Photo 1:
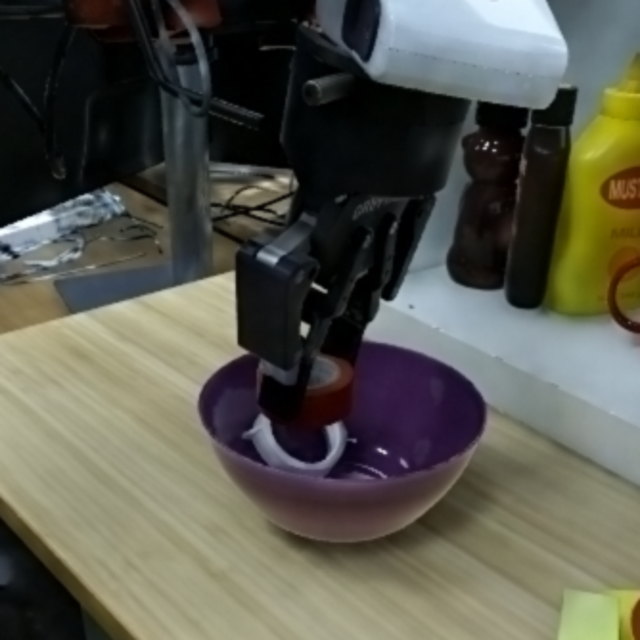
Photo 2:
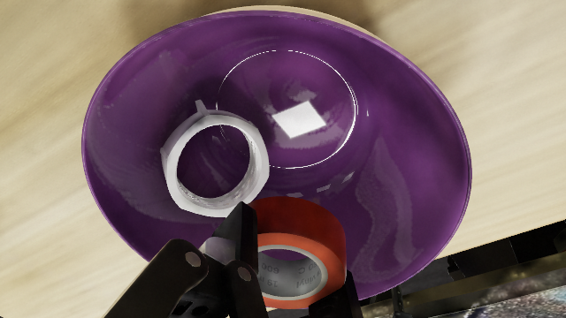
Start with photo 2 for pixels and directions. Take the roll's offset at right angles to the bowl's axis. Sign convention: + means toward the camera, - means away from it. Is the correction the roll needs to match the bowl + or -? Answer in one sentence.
The correction is +.

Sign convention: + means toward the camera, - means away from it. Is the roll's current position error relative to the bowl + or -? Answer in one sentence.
The error is -.

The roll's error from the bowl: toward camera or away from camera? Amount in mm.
Away from camera, 19.9 mm.

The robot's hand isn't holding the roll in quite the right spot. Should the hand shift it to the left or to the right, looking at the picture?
It should shift it to the left.
